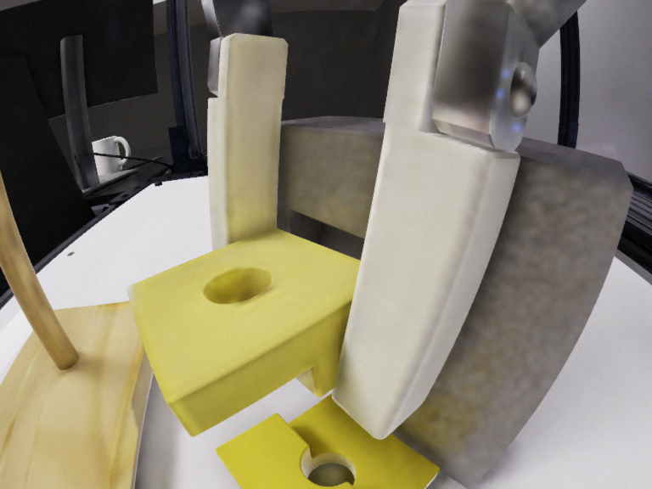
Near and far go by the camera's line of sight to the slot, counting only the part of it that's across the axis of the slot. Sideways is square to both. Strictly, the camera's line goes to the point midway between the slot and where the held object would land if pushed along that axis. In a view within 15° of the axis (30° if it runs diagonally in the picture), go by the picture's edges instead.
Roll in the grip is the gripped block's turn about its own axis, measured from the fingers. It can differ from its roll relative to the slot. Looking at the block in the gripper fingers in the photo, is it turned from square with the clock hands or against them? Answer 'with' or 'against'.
against

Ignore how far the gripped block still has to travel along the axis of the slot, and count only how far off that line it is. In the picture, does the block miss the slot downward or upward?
It misses downward in the picture.

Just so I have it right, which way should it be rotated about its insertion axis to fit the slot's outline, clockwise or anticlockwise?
Clockwise

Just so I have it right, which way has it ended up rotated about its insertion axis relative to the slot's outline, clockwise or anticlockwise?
Anticlockwise

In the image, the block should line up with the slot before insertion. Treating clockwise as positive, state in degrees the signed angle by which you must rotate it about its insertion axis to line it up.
+4.8°

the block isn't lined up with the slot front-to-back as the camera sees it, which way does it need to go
forward, toward the camera
